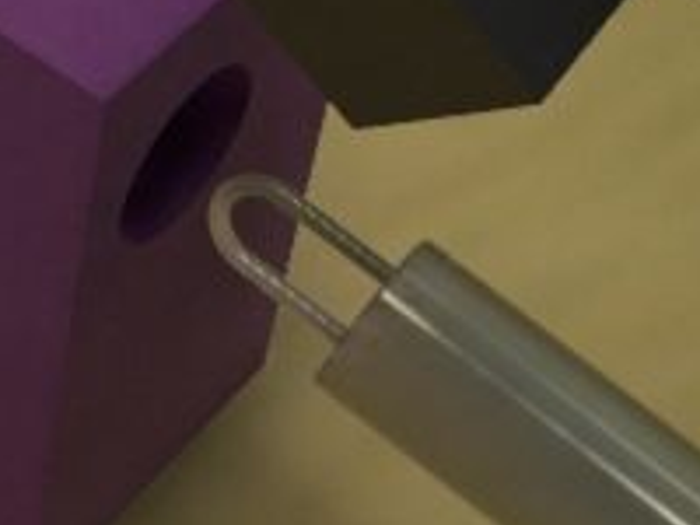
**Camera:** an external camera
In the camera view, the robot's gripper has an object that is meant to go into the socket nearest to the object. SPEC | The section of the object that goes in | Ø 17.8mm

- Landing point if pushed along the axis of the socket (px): (176, 165)
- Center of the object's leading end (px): (215, 191)
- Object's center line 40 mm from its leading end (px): (548, 447)
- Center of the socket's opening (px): (186, 155)
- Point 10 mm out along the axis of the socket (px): (269, 210)
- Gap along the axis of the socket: 4.7 mm
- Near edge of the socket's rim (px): (157, 135)
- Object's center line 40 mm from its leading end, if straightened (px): (560, 420)

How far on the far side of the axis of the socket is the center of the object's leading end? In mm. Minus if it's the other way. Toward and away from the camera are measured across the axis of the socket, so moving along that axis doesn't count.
-0.8
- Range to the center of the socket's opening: 28.7 cm
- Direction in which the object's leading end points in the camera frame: [-0.79, -0.61, 0.07]

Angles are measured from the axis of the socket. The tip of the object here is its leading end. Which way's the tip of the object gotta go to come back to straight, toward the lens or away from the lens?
Away

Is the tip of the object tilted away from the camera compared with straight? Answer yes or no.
no
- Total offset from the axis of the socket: 1.6 mm
